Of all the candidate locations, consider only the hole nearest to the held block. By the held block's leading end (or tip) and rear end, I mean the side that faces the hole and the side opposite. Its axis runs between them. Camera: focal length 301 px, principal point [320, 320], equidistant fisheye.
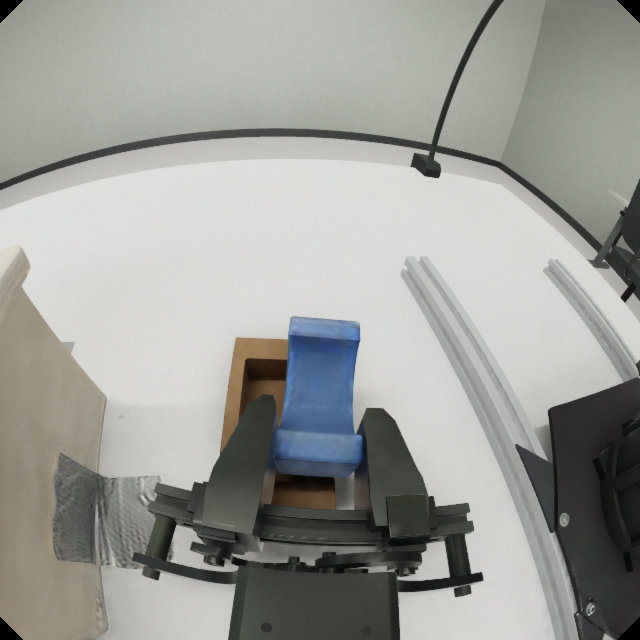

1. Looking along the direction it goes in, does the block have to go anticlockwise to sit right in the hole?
Yes
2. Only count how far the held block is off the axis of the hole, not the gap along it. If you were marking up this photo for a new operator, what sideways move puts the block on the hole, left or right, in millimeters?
Left, 19.8 mm
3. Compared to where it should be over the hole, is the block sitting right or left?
right
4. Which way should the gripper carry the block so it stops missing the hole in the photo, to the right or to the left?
It should carry it to the left.
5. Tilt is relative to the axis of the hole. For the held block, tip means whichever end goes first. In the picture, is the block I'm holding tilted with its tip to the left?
No
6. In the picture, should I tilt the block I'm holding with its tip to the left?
Yes
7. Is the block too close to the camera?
No.
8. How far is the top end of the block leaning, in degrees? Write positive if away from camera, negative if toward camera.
-3°
